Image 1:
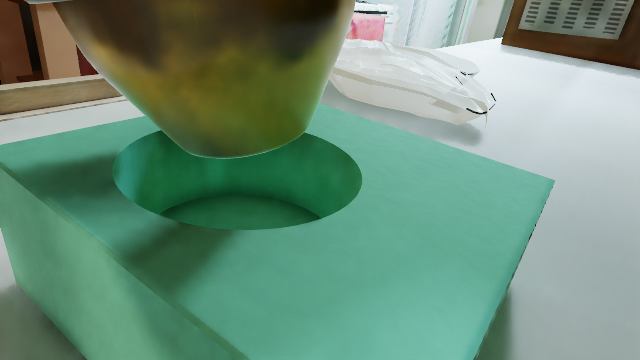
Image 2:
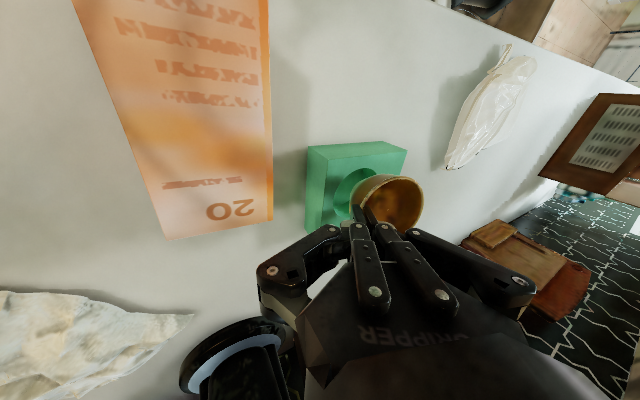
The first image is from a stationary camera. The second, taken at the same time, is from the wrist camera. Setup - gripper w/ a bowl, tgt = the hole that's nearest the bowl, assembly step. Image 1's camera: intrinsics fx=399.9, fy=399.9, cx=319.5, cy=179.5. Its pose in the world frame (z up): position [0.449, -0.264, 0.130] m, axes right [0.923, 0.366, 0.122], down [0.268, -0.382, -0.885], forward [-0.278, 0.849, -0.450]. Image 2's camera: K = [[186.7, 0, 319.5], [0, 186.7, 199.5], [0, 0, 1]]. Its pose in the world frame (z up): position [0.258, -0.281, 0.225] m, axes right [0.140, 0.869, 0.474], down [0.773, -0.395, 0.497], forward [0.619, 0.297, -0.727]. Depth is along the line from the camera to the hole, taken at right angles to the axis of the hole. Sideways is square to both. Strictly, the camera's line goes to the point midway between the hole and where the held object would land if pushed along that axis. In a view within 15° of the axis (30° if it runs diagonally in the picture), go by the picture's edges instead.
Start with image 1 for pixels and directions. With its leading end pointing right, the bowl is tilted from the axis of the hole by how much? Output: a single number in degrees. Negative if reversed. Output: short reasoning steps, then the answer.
Leading end at [246, 131]
30 mm back along its center line: [222, 20]
If it were straight, that would be at [251, 19]
The difference has a component of 28.5 px left
At about 4.12 px/mm, that's 28.5 / 4.12 = 6.9 mm
Its back end leans asin(6.9 / 30) = 13° that way, so its leading end points right
Answer: 13
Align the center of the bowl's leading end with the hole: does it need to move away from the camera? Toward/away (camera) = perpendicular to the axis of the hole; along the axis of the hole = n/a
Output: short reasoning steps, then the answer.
Image 1: leading end at [246, 131], hole at [245, 161]
Image 2: leading end at [363, 194], hole at [356, 194]
Let g be the gap along the axis, d the offset away from image 1's camera, and s the offset to the right in image 1
s ≈ 0.1 mm
In image 1 it looks 8.6 mm out along the axis: 0.91 g + 0.43 d = 8.6
In image 2 it looks -5.1 mm across the axis (down is positive): -0.99 d + 0.13 s = -5.1
Solving: g = 7.0 mm, d = 5.2 mm
Answer: no
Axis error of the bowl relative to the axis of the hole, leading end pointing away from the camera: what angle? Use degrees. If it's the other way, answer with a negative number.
1
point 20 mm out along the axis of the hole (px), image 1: [247, 91]
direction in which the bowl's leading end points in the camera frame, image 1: [0.11, 0.86, 0.50]
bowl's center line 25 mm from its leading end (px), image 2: [376, 202]
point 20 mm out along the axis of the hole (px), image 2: [368, 202]
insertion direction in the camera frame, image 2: [-0.47, -0.50, 0.73]
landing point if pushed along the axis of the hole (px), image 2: [359, 191]
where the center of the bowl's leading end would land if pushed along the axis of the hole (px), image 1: [245, 154]
